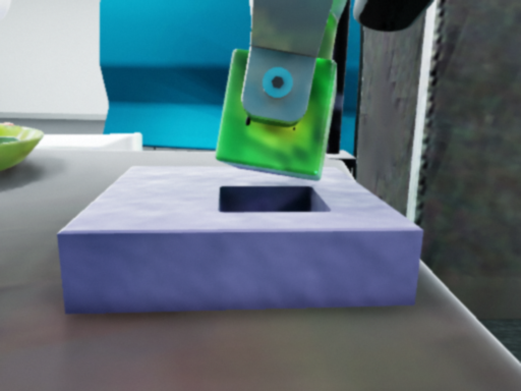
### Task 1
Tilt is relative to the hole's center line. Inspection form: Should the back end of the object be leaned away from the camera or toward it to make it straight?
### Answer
The back end should be leaned 14° toward the camera.
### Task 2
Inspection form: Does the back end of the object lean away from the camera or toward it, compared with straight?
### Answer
The back end leans 14° away from the camera.
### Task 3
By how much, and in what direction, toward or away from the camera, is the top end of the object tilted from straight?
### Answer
14° away from the camera
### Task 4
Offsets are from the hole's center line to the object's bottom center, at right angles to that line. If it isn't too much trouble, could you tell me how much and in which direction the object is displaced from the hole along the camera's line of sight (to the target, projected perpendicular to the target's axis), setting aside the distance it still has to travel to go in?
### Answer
6.7 mm away from the camera
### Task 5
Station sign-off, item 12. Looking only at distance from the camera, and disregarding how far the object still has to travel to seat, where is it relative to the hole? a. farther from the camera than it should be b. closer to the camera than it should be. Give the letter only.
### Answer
a
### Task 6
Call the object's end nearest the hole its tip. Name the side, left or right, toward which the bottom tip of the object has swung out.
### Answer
left
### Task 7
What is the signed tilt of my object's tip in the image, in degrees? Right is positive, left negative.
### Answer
-8°
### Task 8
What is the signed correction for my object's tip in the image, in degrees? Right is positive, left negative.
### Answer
8°
